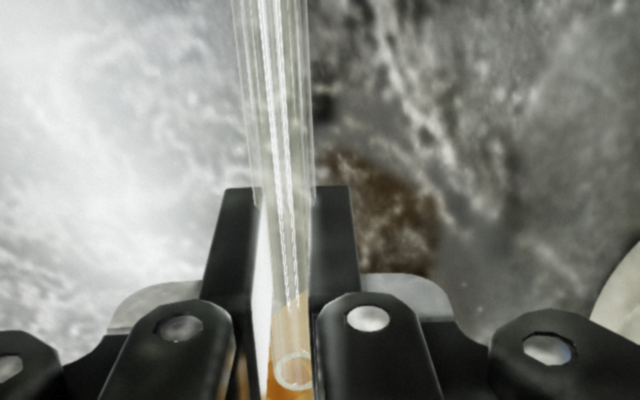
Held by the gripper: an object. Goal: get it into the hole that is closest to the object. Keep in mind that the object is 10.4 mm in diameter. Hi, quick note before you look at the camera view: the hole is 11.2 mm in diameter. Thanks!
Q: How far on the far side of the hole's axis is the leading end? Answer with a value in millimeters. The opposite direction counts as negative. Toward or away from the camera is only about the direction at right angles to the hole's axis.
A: 0
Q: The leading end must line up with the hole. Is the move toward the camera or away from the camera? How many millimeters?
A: 0 mm
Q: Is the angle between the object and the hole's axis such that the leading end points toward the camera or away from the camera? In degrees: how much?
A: 0°
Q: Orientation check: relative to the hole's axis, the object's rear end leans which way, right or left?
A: left
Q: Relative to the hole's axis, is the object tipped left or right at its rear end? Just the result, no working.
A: left
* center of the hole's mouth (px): (283, 378)
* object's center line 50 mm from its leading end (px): (282, 166)
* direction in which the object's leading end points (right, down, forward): [0.03, 0.82, 0.57]
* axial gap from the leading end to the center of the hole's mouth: 2 mm
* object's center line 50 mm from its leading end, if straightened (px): (308, 165)
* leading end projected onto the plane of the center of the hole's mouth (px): (298, 378)
